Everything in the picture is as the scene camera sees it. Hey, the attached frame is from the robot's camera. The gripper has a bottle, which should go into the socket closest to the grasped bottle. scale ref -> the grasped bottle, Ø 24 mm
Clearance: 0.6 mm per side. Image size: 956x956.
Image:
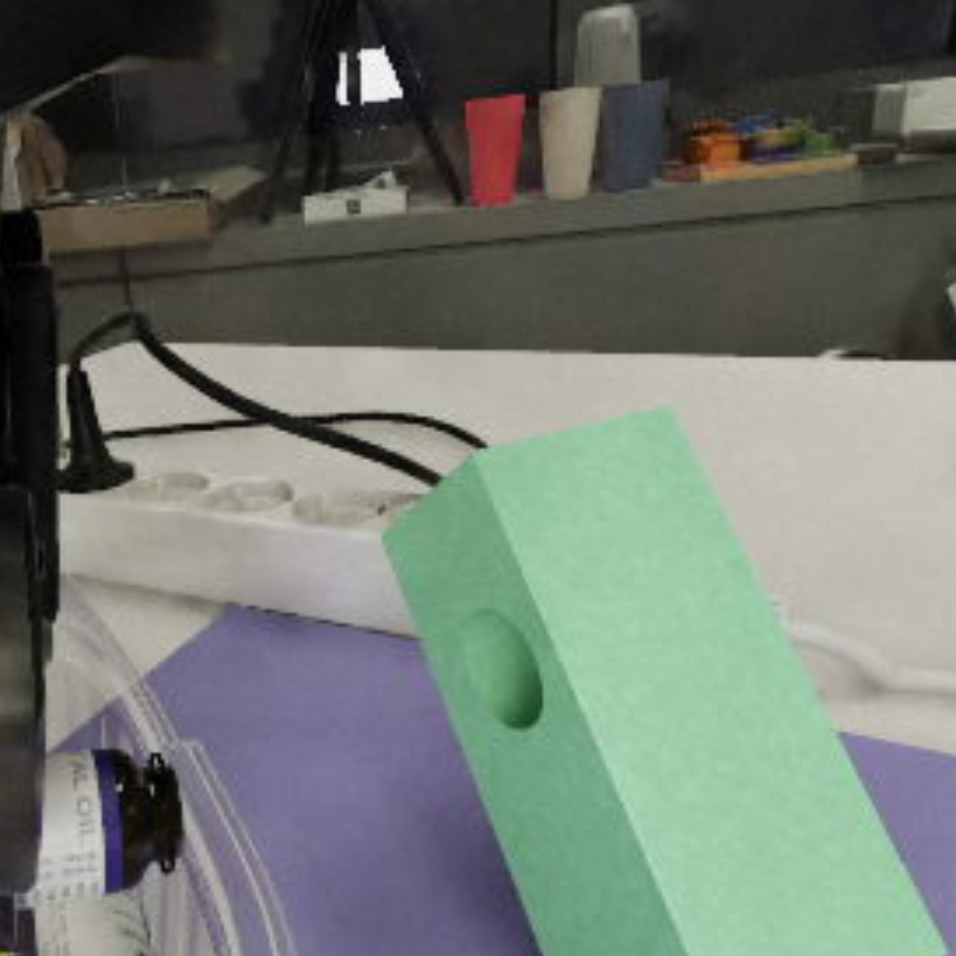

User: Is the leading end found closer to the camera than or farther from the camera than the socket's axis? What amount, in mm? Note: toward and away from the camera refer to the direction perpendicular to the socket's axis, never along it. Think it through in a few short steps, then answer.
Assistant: Leading end at (174,810), socket at (500,668)
Gap along the axis ≈ 71.5 mm
Pushed straight in, it lands at (513,696)
Its miss has a component of 1.5 px closer to the camera
Scale that way ≈ 2.67 px/mm
Offset = 1.5 / 2.67 = 0.6 mm
Answer: closer, 0.6 mm
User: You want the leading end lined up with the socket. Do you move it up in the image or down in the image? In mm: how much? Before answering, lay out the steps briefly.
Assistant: Leading end at (174,810), socket at (500,668)
Gap along the axis ≈ 71.5 mm
Pushed straight in, it lands at (513,696)
Its miss has a component of 30.1 px down in the image
Scale that way ≈ 5.19 px/mm
Offset = 30.1 / 5.19 = 5.8 mm
Answer: up, 5.8 mm
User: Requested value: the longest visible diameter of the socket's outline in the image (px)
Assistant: 129 px
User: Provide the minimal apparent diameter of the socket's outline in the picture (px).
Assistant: 67 px
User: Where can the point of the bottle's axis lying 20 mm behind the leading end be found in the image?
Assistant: (59,826)
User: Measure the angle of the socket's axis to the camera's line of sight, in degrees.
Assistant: 59°
